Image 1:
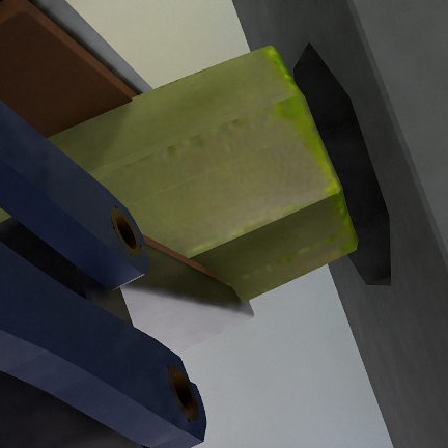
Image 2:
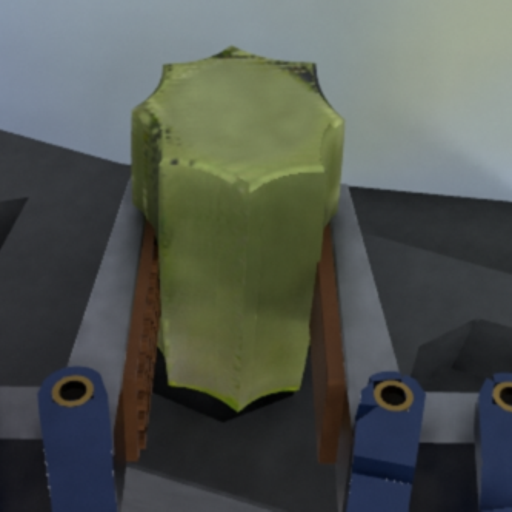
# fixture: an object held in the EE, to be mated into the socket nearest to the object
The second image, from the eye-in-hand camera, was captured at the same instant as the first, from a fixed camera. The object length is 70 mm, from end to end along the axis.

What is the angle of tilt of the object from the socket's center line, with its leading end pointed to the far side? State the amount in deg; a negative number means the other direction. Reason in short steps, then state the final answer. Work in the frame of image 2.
Leading end at (235, 337)
50 mm back along its center line: (241, 186)
If it were straight, that would be at (244, 221)
The difference has a component of 36.2 px to the far side
At about 4.43 px/mm, that's 36.2 / 4.43 = 8.2 mm
Its tail end leans asin(8.2 / 50) = 9° that way, so its leading end points to the near side
So: -9

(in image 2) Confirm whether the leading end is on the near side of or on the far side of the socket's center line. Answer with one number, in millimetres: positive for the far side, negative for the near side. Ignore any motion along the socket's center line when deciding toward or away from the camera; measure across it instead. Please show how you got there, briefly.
Image 2: leading end at (235, 337), socket at (221, 326)
Image 1: leading end at (315, 147), socket at (337, 168)
Let g be the gap along the axis, d the offset away from image 2's camera, and s the offset to the right in image 2
s ≈ 3.4 mm
In image 2 it looks -2.5 mm out along the axis: 0.44 g + 0.9 d - 0.02 s = -2.5
In image 1 it looks 2.4 mm out along the axis: 0.97 g + 0.24 d + 0.09 s = 2.4
Solving: g = 3.2 mm, d = -4.3 mm
So: -4.3

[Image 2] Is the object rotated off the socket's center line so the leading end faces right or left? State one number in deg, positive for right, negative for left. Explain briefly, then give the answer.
Leading end at (235, 337)
50 mm back along its center line: (241, 186)
If it were straight, that would be at (244, 221)
The difference has a component of 4.2 px left
At about 5.27 px/mm, that's 4.2 / 5.27 = 0.8 mm
Its tail end leans asin(0.8 / 50) = 1° that way, so its leading end points right
So: 1

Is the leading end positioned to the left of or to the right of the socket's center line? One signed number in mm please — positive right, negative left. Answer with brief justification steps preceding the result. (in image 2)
Leading end at (235, 337), socket at (221, 326)
Gap along the axis ≈ 3.3 mm
Pushed straight in, it lands at (234, 343)
Its miss has a component of 14.7 px right
Scale that way ≈ 4.32 px/mm
Offset = 14.7 / 4.32 = 3.4 mm
So: 3.4
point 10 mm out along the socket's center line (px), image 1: (284, 185)
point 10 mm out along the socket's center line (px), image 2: (222, 306)
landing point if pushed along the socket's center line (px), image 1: (332, 141)
